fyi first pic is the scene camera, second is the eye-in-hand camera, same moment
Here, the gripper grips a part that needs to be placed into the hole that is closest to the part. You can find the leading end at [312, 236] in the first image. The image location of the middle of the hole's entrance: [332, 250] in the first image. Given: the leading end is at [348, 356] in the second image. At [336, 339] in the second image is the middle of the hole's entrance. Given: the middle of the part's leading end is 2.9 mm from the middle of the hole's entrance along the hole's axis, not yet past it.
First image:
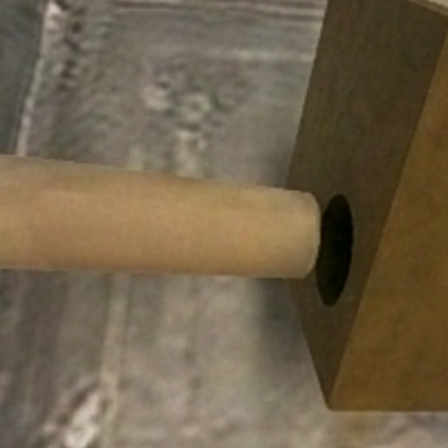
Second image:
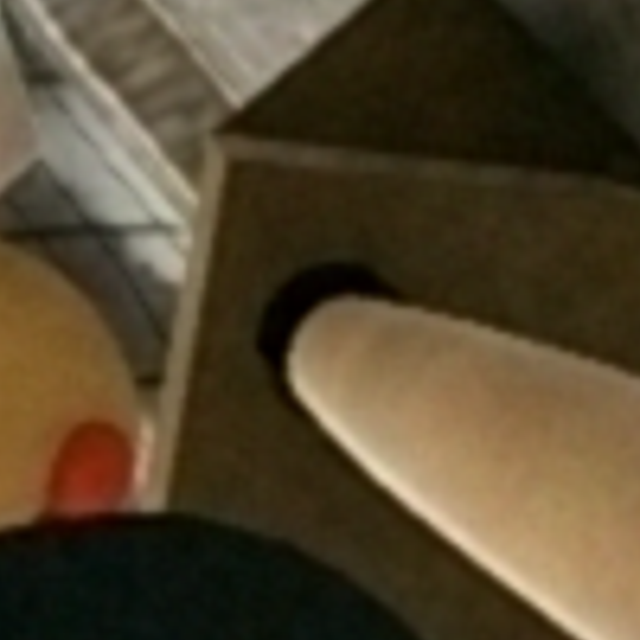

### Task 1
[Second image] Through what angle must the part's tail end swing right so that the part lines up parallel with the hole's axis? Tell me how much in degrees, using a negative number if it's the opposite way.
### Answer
-4
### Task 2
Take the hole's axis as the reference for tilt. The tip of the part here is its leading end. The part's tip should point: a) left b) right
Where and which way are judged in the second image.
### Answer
b
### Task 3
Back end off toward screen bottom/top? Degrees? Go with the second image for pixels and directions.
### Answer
Toward screen top, 3°
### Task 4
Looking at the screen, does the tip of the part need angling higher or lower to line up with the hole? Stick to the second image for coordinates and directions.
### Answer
Higher
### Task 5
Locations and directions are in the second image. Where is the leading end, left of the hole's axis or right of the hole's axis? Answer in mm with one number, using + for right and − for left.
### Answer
+1
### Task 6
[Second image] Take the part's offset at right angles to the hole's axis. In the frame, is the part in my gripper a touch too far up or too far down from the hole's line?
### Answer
down
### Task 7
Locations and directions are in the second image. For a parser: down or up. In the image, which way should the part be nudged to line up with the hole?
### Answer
up
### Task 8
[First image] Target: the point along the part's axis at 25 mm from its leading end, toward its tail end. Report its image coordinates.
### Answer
[117, 219]
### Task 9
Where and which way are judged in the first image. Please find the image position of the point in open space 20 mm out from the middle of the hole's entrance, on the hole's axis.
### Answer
[182, 234]
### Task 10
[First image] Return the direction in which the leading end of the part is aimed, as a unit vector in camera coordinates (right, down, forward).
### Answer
[0.96, 0.08, 0.27]
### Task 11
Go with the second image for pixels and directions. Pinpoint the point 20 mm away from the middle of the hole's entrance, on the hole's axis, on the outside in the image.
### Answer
[354, 368]
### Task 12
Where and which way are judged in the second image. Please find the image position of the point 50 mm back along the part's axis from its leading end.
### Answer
[446, 410]
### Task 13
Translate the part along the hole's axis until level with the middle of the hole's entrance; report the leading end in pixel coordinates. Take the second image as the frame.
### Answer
[346, 352]
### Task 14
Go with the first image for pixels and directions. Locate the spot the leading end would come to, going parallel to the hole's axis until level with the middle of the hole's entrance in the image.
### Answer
[332, 238]
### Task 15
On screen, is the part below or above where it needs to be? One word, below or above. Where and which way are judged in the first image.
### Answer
above
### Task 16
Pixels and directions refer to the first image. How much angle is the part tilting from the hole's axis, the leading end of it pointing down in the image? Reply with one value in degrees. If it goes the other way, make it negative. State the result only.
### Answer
-1
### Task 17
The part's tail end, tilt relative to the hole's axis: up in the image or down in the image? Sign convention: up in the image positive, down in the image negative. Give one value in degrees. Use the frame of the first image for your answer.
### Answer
-1
